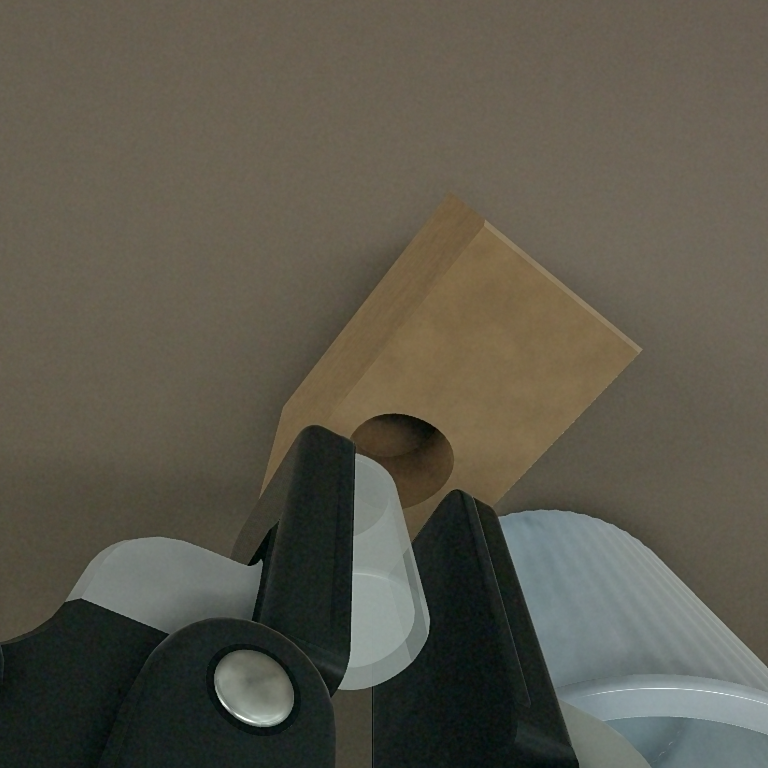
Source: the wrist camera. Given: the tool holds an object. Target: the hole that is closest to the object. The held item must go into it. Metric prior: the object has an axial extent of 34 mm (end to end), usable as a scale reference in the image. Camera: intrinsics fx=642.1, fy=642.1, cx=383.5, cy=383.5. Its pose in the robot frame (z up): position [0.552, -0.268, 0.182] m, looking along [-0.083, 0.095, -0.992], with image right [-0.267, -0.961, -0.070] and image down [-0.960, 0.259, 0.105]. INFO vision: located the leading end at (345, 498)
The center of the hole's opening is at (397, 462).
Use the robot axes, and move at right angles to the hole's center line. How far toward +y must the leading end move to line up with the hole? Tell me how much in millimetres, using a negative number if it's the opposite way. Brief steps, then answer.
Move to the right ≈ 8.5 mm, along [-0.23, -0.97, -0.10]
Move away from the viewer ≈ -3.5 mm, along [-0.93, 0.25, -0.28]
y: 8.5 × -0.97 + -3.5 × 0.25 = -9.1 mm
=> -9.1
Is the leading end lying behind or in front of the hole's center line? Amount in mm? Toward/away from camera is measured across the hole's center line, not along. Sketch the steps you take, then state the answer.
Leading end at (345, 498), hole at (397, 462)
Gap along the axis ≈ 4.3 mm
Pushed straight in, it lands at (345, 484)
Its miss has a component of 19.0 px away from the viewer
Scale that way ≈ 5.41 px/mm
Offset = 19.0 / 5.41 = 3.5 mm
=> 3.5 mm behind
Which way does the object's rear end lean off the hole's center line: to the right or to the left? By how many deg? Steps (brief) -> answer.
Leading end at (345, 498)
30 mm back along its center line: (357, 608)
If it were straight, that would be at (339, 643)
The difference has a component of 19.6 px to the right
At about 8.97 px/mm, that's 19.6 / 8.97 = 2.2 mm
Its rear end leans asin(2.2 / 30) = 4° that way, so its leading end points to the left
=> 4° right
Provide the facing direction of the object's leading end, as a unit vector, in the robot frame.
[0.17, 0.13, -0.98]
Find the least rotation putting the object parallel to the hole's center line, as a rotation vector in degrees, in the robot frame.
[-6, -7, -2]
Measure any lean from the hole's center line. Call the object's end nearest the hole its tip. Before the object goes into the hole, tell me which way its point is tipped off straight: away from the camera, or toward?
Away
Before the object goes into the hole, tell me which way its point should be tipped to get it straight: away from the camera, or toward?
Toward
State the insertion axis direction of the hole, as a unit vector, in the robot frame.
[0.30, 0.02, -0.95]
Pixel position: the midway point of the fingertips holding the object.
(364, 525)
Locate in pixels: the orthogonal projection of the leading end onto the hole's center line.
(399, 476)
